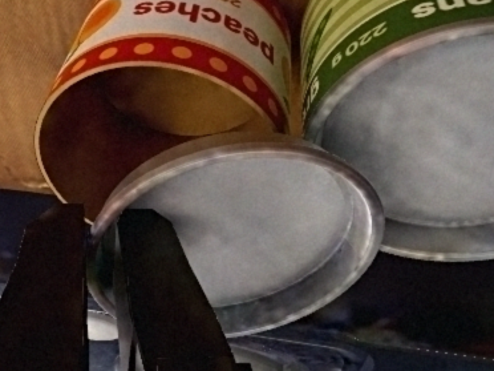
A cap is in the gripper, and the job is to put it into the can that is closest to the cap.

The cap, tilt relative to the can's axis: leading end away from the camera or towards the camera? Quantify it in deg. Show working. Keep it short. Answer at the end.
Leading end at [224, 229]
10 mm back along its center line: [234, 264]
If it were straight, that would be at [221, 264]
The difference has a component of 0.9 px towards the camera
At about 2.76 px/mm, that's 0.9 / 2.76 = 0.3 mm
Its tail end leans asin(0.3 / 10) = 2° that way, so its leading end points away from the camera
Final answer: 2 degrees away
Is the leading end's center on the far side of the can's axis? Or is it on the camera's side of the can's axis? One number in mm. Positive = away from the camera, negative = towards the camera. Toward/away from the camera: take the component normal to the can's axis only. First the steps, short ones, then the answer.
Leading end at [224, 229], can at [158, 168]
Gap along the axis ≈ 16.0 mm
Pushed straight in, it lands at [230, 181]
Its miss has a component of 0.3 px away from the camera
Scale that way ≈ 2.79 px/mm
Offset = 0.3 / 2.79 = 0.1 mm
Final answer: 0.1
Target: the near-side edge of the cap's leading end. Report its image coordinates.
[247, 129]
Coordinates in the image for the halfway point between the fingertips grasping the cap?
[99, 241]
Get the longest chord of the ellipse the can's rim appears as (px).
249
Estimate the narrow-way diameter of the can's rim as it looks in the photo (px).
175
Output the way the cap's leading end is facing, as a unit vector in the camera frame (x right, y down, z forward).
[-0.09, -0.70, 0.71]
